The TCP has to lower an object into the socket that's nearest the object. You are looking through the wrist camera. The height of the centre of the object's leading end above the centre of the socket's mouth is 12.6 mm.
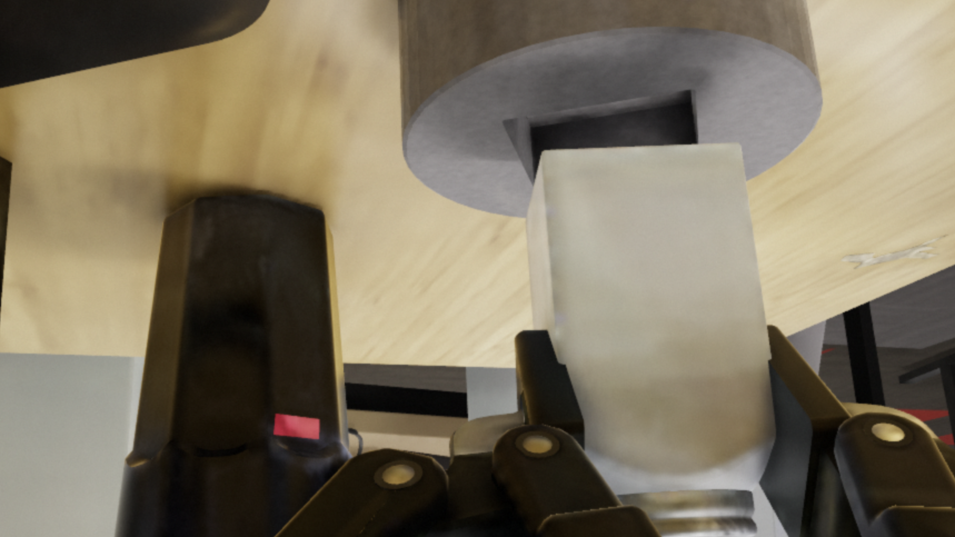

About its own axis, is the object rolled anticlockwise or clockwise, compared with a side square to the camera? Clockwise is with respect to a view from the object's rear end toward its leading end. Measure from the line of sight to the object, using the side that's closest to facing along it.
clockwise
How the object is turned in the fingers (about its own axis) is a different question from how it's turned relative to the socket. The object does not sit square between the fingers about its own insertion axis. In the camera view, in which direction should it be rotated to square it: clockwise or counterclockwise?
Counterclockwise
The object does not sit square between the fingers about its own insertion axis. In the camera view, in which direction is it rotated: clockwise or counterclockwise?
Clockwise
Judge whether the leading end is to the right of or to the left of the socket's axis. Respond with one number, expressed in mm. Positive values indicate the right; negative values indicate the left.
3
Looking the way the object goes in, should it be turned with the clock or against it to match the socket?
Against it
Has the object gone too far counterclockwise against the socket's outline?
No
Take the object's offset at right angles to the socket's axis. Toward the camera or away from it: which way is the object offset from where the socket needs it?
Toward
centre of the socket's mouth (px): x=606, y=145
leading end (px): x=623, y=183
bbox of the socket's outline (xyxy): [501, 88, 699, 190]
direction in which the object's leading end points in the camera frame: [-0.05, -0.96, 0.27]
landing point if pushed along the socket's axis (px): x=617, y=123
